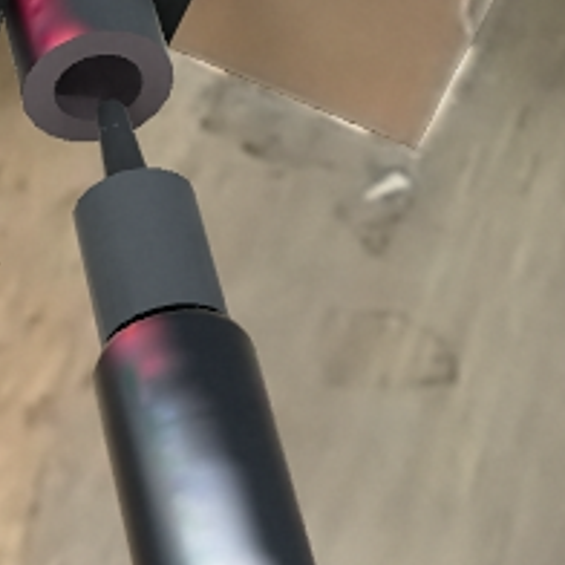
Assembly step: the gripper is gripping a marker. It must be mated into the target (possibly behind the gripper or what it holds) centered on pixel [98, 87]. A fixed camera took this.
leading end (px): (109, 107)
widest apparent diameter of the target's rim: 92 px
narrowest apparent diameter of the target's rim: 64 px
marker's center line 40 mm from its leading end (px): (198, 468)
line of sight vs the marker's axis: 51 deg
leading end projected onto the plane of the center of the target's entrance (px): (103, 85)
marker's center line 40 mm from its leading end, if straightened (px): (202, 447)
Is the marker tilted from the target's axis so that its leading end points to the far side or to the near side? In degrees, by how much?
near side, 5 deg
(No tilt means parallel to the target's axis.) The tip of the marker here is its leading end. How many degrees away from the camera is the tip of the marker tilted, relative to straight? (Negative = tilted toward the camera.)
-5°
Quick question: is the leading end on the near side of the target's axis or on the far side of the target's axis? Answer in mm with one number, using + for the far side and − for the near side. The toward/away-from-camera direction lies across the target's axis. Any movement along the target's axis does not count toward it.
0
